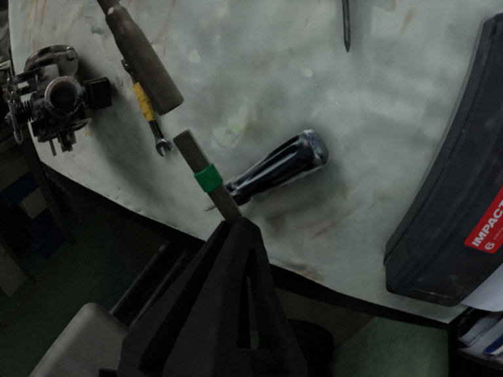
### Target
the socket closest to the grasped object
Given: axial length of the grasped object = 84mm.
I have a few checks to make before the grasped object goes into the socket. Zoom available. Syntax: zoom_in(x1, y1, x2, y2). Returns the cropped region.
zoom_in(120, 80, 230, 190)
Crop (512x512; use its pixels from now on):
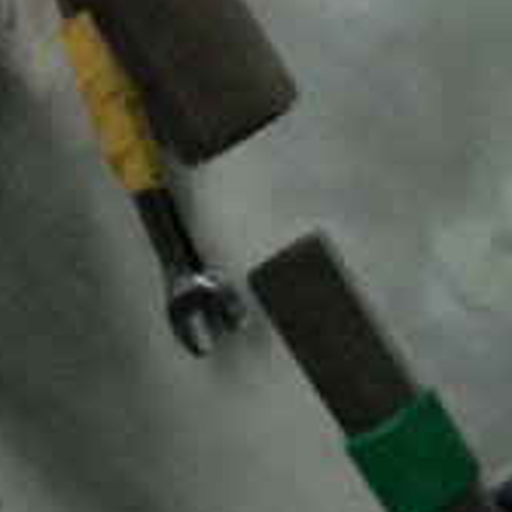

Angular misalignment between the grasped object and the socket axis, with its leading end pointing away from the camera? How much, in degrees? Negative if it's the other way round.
0

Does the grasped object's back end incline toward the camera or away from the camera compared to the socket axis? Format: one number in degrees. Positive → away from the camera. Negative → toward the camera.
0

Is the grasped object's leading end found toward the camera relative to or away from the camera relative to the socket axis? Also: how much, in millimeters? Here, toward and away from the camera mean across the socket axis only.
Unclear from this view: somewhere between 7 mm toward and 10 mm away. A closer look or another angle would help.
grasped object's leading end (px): (282, 250)
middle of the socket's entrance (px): (245, 133)
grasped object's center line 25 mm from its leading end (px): (420, 467)
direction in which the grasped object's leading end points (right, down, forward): [-0.48, -0.80, -0.36]
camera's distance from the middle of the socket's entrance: 10.5 cm
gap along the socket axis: 11 mm
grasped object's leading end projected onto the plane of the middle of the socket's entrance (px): (221, 154)
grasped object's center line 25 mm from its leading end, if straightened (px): (424, 465)
